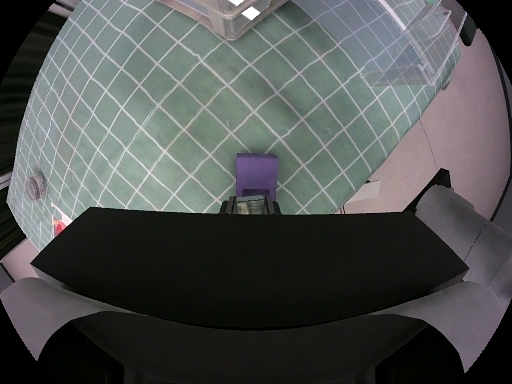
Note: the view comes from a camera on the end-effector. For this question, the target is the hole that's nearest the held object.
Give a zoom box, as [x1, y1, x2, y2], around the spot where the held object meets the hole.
[200, 150, 300, 250]
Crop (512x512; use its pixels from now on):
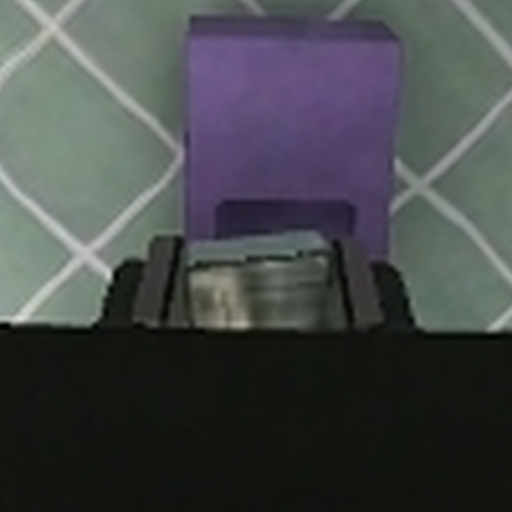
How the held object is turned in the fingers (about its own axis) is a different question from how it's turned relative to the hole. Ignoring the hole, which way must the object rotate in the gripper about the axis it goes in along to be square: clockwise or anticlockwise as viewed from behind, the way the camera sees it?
clockwise
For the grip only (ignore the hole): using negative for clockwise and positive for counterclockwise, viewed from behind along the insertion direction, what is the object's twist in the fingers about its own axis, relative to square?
6°
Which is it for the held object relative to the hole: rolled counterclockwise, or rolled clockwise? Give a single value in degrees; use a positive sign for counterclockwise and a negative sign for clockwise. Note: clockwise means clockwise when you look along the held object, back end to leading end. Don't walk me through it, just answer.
7
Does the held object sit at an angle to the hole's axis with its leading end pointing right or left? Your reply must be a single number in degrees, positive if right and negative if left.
-1
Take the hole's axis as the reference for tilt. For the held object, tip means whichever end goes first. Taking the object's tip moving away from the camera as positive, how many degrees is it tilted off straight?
7°
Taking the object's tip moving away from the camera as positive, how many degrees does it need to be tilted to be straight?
-7°
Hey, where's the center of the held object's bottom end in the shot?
(258, 282)
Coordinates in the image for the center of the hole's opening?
(284, 248)
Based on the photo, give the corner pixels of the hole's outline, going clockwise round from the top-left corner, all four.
(215, 199), (356, 201), (350, 295), (214, 294)
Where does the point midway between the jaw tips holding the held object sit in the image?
(257, 291)
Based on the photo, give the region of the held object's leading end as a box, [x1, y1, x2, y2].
[184, 227, 330, 335]
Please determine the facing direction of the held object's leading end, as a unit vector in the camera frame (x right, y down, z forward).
[-0.07, -0.24, 0.97]
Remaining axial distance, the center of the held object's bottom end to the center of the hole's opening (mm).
Can't tell exactly at this size: probably 0 to 20 mm. A closer look would help.
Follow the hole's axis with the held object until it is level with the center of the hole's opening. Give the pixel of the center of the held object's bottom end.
(256, 262)
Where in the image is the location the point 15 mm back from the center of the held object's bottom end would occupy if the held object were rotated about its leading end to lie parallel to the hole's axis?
(261, 312)
